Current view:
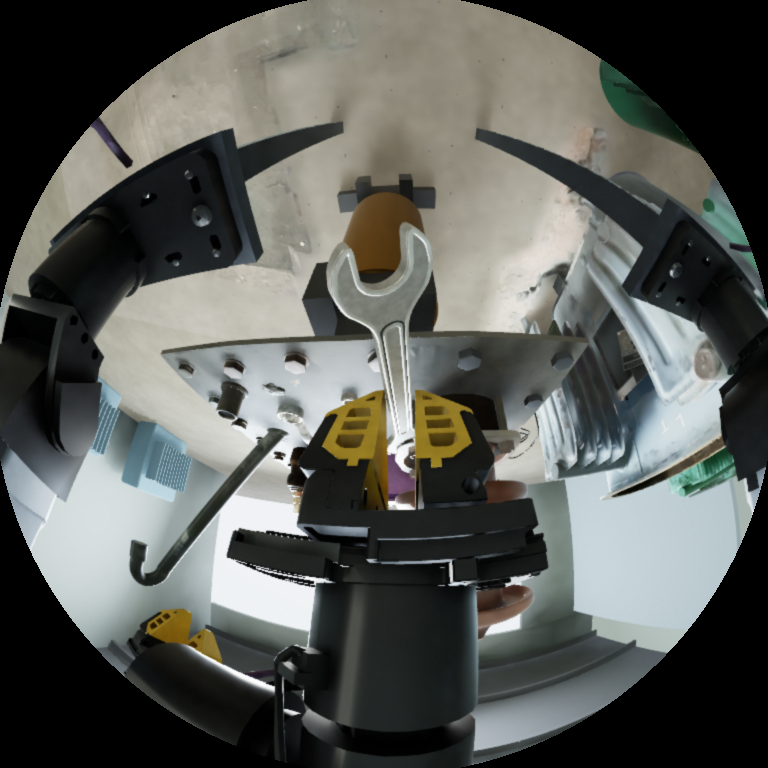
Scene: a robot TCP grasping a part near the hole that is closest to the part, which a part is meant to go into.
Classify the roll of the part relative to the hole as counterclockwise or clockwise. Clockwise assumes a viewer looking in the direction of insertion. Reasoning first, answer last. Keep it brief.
Across its leading end, its midline runs from (391, 452) to (418, 438)
Matched to the hole, that would run from (390, 445) to (419, 445)
So it's rolled about 27° counterclockwise
So: counterclockwise
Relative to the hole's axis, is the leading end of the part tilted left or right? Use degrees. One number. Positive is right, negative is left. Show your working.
Leading end at (404, 445)
50 mm back along its center line: (402, 423)
If it were straight, that would be at (404, 419)
The difference has a component of 2.2 px left
At about 1.54 px/mm, that's 2.2 / 1.54 = 1.4 mm
Its tail end leans asin(1.4 / 50) = 2° that way, so its leading end points right
So: 2
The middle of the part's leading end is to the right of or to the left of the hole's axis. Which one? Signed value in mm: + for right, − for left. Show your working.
Leading end at (404, 445), hole at (399, 496)
Gap along the axis ≈ 140.9 mm
Pushed straight in, it lands at (405, 482)
Its miss has a component of 6.1 px right
Scale that way ≈ 0.78 px/mm
Offset = 6.1 / 0.78 = 7.8 mm
So: 7.8
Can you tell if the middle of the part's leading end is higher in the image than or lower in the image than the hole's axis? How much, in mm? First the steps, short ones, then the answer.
Leading end at (404, 445), hole at (399, 496)
Gap along the axis ≈ 140.9 mm
Pushed straight in, it lands at (405, 482)
Its miss has a component of 14.0 px toward the top of the picture
Scale that way ≈ 0.74 px/mm
Offset = 14.0 / 0.74 = 18.9 mm
So: higher, 18.9 mm
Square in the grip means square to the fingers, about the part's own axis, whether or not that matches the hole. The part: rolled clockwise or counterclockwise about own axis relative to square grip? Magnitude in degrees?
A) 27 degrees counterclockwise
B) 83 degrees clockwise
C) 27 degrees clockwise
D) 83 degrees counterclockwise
A
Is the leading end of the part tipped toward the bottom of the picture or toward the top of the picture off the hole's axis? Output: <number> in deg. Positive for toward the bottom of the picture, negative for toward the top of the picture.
-3
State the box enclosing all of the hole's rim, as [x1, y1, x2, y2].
[385, 493, 414, 498]
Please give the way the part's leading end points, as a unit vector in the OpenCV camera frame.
[0.11, 0.49, 0.86]
